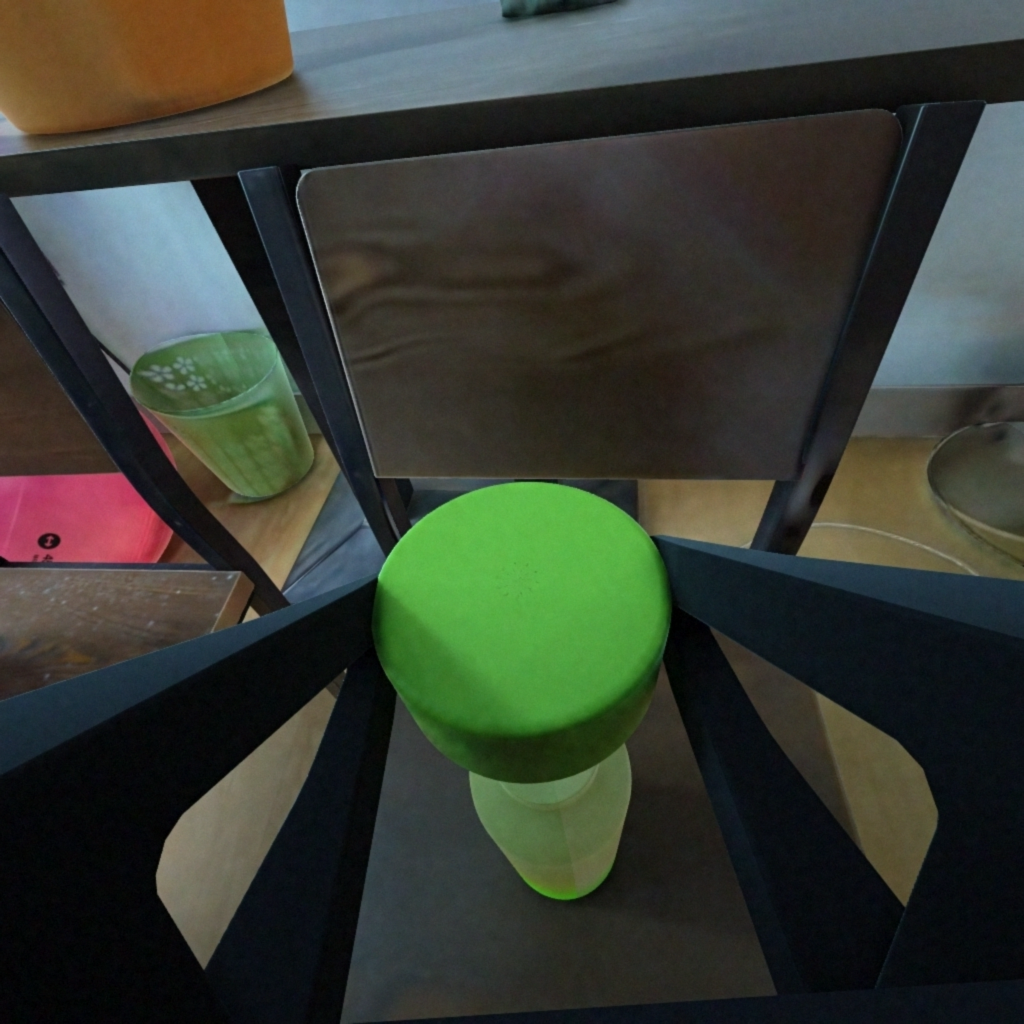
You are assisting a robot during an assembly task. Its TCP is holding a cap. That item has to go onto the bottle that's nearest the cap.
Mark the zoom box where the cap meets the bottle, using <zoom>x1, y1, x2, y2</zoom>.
<zoom>240, 404, 860, 1024</zoom>
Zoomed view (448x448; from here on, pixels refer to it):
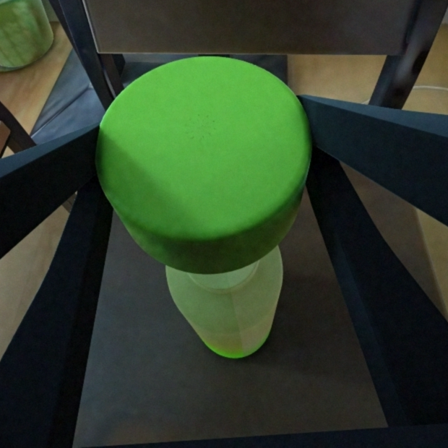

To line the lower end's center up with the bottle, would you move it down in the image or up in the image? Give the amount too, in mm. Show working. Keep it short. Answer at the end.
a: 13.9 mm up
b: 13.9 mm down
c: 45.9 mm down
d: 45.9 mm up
Lower end at (208, 175), bottle at (219, 243)
Gap along the axis ≈ 106.4 mm
Pushed straight on, it lands at (226, 273)
Its miss has a component of 30.0 px down in the image
Scale that way ≈ 2.16 px/mm
Offset = 30.0 / 2.16 = 13.9 mm
Answer: a

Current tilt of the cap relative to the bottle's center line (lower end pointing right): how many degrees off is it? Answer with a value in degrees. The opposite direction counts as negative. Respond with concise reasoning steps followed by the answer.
Lower end at (208, 175)
20 mm back along its center line: (200, 132)
If it were straight, that would be at (200, 136)
The difference has a component of 0.5 px right
At about 4.43 px/mm, that's 0.5 / 4.43 = 0.1 mm
Its top leans asin(0.1 / 20) = 0° that way
Answer: 0

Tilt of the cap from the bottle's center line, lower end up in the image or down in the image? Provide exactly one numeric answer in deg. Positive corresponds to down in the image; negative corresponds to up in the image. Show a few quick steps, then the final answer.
Lower end at (208, 175)
20 mm back along its center line: (200, 132)
If it were straight, that would be at (200, 136)
The difference has a component of 3.6 px up in the image
At about 3.81 px/mm, that's 3.6 / 3.81 = 0.9 mm
Its top leans asin(0.9 / 20) = 3° that way, so its lower end points down in the image
Answer: +3
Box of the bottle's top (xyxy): [179, 203, 260, 289]
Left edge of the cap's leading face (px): (119, 180)
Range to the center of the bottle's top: 20.4 cm
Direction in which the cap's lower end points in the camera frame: [0.10, 0.69, 0.72]
